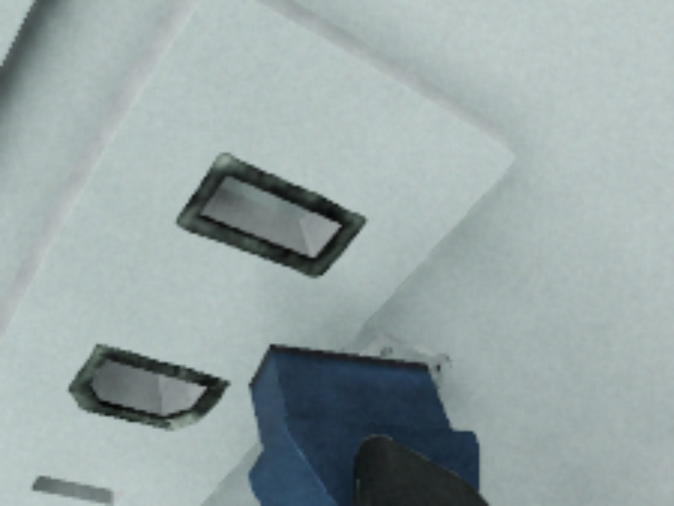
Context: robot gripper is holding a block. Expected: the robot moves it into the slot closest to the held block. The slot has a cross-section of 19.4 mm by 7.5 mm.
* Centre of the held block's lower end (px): x=340, y=374
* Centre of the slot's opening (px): x=273, y=222
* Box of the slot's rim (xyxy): [196, 174, 347, 264]
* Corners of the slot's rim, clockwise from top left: x=227, y=174, x=347, y=226, x=315, y=264, x=196, y=217
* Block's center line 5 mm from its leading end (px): x=351, y=412
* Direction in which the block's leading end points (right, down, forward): [-0.26, -0.76, 0.60]
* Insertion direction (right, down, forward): [-0.27, -0.74, 0.62]
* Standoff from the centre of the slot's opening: 30.5 mm
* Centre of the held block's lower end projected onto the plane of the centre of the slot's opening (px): x=283, y=198
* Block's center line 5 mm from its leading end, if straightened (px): x=352, y=411
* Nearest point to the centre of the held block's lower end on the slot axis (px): x=326, y=399
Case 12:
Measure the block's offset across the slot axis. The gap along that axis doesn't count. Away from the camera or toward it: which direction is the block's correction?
Away from the camera.
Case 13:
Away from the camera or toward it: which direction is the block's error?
Toward the camera.
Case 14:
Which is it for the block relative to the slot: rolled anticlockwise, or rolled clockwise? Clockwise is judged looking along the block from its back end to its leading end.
Anticlockwise
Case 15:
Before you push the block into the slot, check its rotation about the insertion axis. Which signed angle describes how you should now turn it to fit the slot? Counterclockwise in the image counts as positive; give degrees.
-12°
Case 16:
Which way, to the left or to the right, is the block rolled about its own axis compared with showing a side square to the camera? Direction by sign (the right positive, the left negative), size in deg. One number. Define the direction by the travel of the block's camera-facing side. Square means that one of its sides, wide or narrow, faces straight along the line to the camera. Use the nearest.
36
